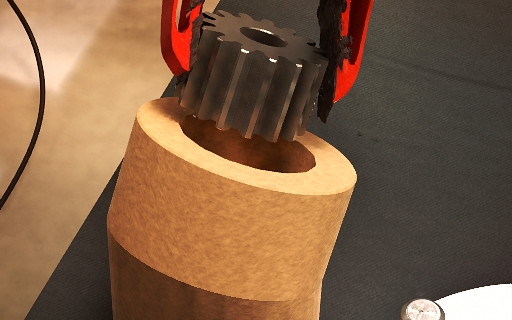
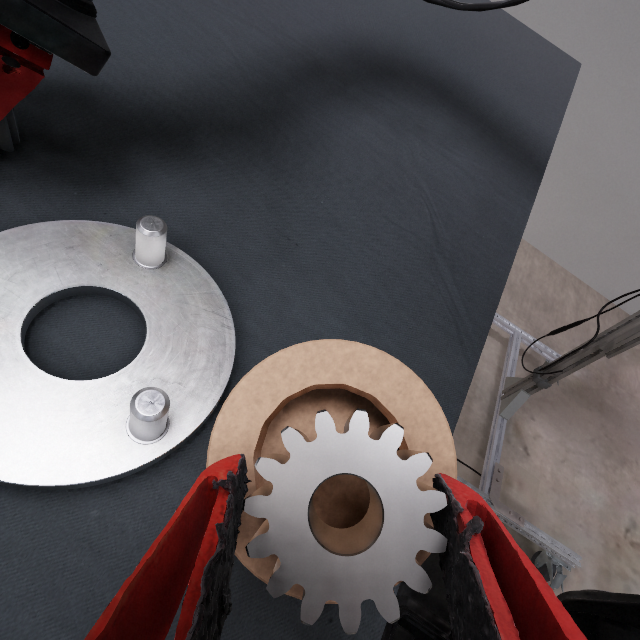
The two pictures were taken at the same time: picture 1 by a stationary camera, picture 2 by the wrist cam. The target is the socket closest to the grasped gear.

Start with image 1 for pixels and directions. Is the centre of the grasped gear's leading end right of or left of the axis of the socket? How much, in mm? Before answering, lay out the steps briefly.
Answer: Leading end at [238, 112], socket at [248, 142]
Gap along the axis ≈ 6.1 mm
Pushed straight in, it lands at [233, 130]
Its miss has a component of 17.5 px left
Scale that way ≈ 3.23 px/mm
Offset = 17.5 / 3.23 = 5.4 mm
=> 5.4 mm left

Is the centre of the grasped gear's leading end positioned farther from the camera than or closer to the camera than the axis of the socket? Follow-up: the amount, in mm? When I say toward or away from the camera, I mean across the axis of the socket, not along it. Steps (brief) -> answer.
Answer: Leading end at [238, 112], socket at [248, 142]
Gap along the axis ≈ 6.1 mm
Pushed straight in, it lands at [233, 130]
Its miss has a component of 6.6 px farther from the camera
Scale that way ≈ 1.0 px/mm
Offset = 6.6 / 1.0 = 6.6 mm
=> 6.6 mm farther

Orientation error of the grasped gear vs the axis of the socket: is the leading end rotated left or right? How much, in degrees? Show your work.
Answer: Leading end at [238, 112]
20 mm back along its center line: [258, 53]
If it were straight, that would be at [257, 53]
The difference has a component of 0.9 px right
At about 3.27 px/mm, that's 0.9 / 3.27 = 0.3 mm
Its tail end leans asin(0.3 / 20) = 1° that way, so its leading end points left
=> 1° left

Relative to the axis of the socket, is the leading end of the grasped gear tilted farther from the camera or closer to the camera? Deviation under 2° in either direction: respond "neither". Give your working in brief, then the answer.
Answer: If it were straight, the grasped gear would be seen about 73° from end-on
It's seen about 72° from end-on
Its tail end leans 73 - 72 = 1° closer to the camera, so its leading end points farther from the camera
=> neither
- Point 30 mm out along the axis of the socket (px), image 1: [276, 52]
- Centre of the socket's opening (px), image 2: [331, 461]
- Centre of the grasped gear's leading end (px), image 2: [341, 496]
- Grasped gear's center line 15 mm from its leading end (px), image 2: [343, 505]
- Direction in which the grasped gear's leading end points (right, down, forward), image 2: [0.01, 0.27, 0.96]
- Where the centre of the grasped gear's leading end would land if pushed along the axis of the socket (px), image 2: [340, 493]
